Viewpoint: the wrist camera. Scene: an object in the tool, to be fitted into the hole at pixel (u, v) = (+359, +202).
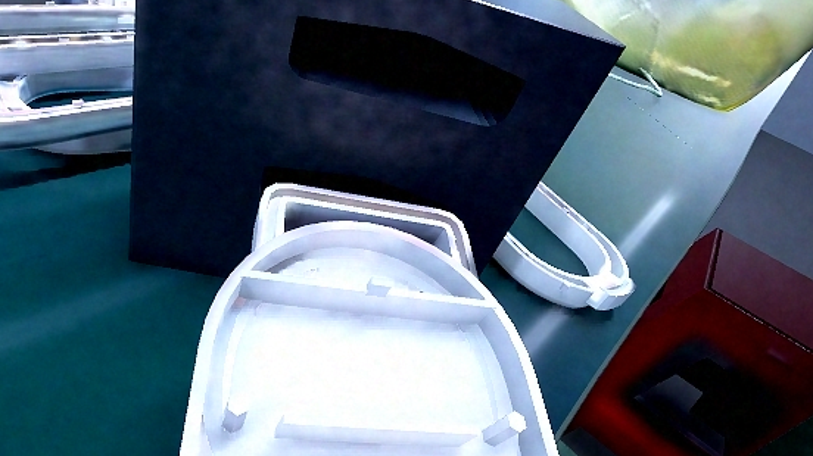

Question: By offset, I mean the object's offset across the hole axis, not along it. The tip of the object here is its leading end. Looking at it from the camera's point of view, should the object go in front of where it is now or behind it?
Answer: behind

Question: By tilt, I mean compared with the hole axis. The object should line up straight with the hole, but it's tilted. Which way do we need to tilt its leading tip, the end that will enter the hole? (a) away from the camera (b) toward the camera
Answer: a

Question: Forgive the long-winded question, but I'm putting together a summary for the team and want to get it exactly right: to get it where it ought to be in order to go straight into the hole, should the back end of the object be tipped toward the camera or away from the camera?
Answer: Toward
